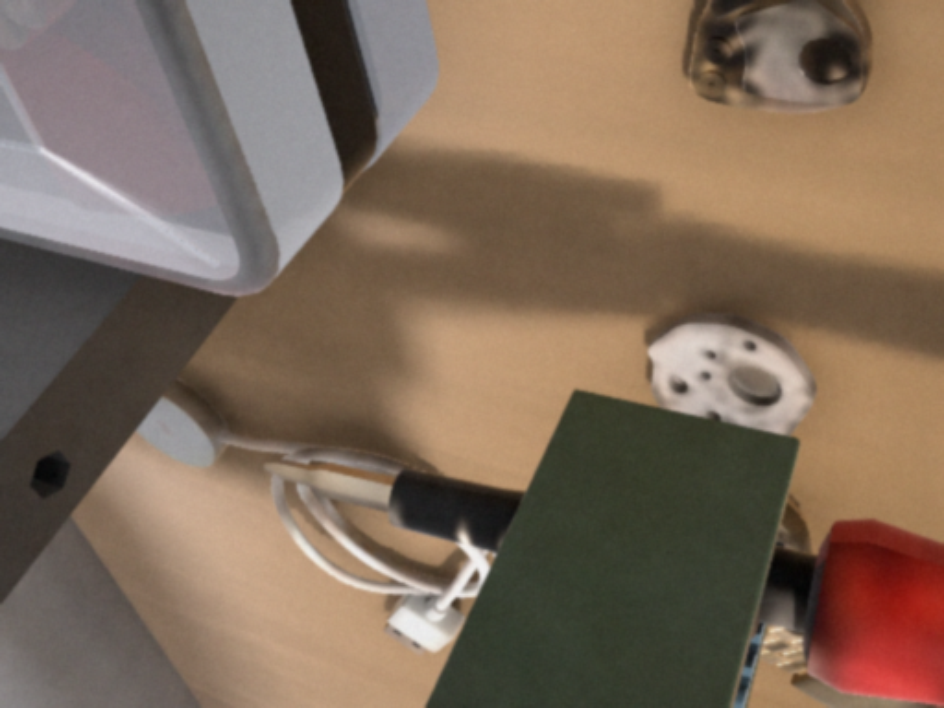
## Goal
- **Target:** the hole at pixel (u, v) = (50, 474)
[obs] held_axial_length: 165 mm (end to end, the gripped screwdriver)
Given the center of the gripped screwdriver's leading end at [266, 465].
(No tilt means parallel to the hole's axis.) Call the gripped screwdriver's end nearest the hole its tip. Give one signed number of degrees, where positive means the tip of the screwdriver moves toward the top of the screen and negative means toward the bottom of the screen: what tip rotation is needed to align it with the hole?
3.1

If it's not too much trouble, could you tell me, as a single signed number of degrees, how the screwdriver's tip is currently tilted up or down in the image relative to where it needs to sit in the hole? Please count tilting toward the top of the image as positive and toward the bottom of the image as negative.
-3.1°

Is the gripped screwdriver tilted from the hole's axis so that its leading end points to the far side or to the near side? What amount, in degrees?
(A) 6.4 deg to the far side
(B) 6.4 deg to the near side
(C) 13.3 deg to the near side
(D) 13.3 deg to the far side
B

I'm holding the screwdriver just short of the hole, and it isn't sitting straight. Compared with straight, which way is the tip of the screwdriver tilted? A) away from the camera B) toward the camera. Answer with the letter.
B

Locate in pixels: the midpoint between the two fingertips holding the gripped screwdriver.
[678, 491]

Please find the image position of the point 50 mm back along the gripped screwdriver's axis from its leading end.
[666, 559]

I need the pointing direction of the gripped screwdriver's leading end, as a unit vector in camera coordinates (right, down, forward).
[-0.92, -0.17, 0.36]

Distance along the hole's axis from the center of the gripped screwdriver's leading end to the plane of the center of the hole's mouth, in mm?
33.6 mm

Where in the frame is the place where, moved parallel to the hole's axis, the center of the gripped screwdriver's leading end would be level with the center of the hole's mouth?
[74, 408]

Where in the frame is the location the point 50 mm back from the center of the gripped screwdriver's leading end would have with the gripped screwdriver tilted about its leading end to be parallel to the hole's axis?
[649, 579]
